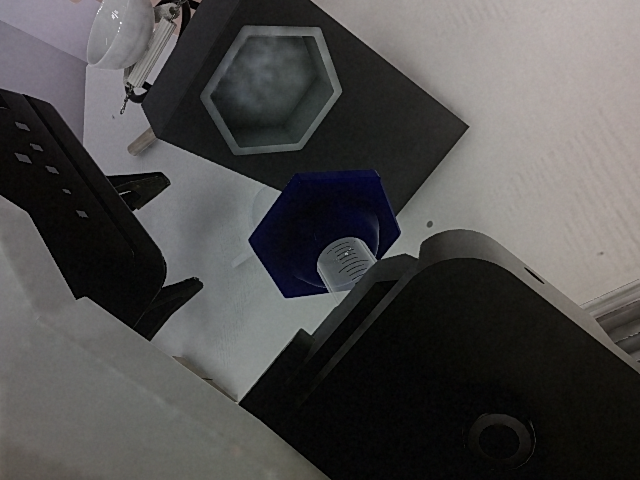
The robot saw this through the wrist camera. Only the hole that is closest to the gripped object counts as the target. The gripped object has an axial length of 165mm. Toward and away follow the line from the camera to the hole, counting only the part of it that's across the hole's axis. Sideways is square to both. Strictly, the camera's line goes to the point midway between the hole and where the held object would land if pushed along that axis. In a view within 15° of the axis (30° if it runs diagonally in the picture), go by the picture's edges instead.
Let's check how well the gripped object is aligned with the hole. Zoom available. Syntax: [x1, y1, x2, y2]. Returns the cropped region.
[20, 0, 410, 390]
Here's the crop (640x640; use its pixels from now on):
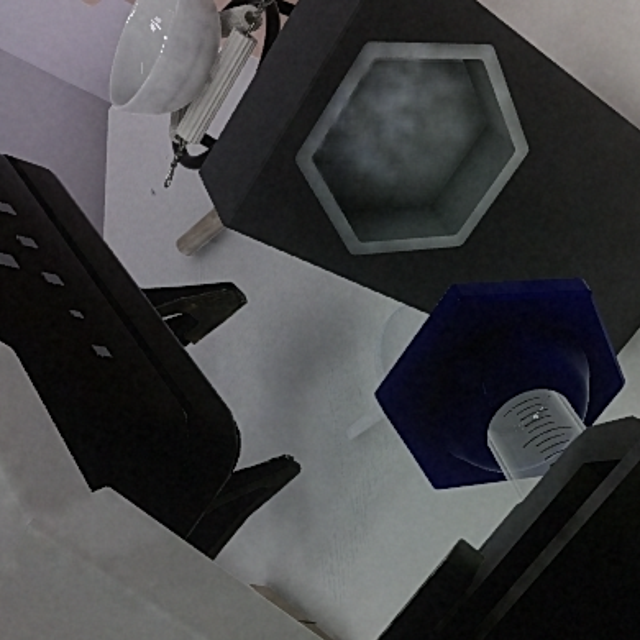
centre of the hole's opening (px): (419, 154)
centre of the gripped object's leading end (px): (502, 382)
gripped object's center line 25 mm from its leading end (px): (544, 449)
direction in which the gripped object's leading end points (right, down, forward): [-0.34, -0.56, 0.76]
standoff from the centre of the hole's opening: 89.2 mm
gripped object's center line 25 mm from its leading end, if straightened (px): (554, 454)
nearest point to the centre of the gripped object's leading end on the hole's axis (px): (568, 324)
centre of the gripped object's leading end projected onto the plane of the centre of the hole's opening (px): (369, 200)
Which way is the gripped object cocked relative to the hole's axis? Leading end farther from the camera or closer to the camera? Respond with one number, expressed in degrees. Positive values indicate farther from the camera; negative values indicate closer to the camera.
7
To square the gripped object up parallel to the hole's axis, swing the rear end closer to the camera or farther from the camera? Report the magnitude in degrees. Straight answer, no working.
farther, 7°
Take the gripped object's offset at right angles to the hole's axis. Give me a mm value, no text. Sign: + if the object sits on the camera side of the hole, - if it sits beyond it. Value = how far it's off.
-1.1
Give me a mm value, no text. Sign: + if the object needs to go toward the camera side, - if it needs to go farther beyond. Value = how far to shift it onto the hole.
1.1
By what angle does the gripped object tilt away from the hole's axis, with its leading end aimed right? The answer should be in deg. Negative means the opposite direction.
2
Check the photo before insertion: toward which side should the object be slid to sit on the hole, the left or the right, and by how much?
The right, 19.7 mm
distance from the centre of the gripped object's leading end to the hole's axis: 19.7 mm
